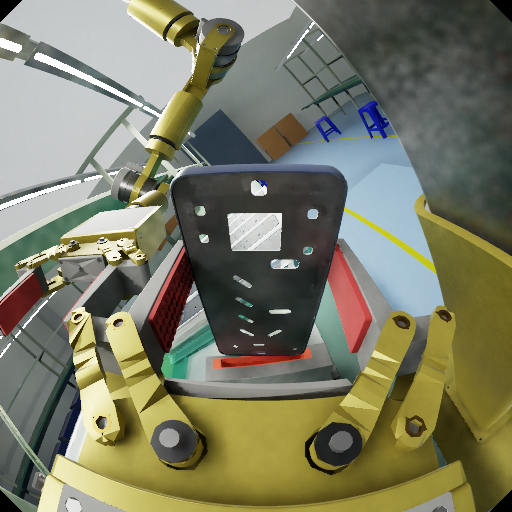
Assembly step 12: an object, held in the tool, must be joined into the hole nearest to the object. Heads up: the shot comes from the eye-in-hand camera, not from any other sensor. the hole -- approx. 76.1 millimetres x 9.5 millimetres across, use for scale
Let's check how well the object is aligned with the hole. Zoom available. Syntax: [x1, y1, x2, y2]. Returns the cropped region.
[80, 120, 380, 420]
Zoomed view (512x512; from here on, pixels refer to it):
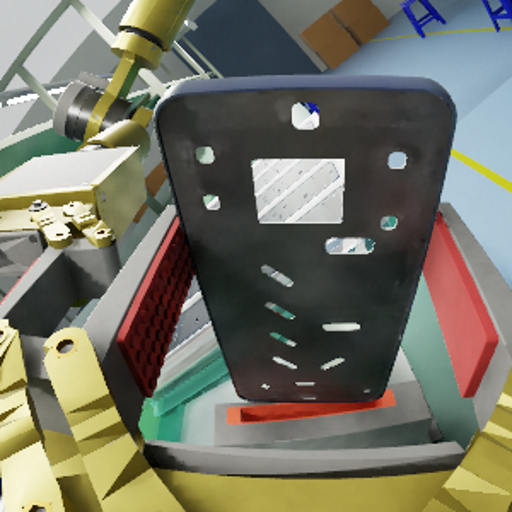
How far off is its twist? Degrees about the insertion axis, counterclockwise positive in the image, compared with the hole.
-7
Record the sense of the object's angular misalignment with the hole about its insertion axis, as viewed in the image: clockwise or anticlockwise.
clockwise
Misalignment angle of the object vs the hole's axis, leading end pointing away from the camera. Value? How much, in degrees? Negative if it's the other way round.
10
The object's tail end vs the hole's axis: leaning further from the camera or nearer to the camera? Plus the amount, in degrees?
10° nearer
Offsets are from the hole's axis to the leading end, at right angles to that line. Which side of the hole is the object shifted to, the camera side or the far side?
The far side, 2.1 mm.
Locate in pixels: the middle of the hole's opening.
x=311, y=408
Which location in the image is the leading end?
x=310, y=396
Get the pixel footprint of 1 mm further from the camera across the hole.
1.5
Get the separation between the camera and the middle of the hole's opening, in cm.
22.3 cm
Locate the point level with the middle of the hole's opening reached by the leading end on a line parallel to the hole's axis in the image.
x=310, y=405
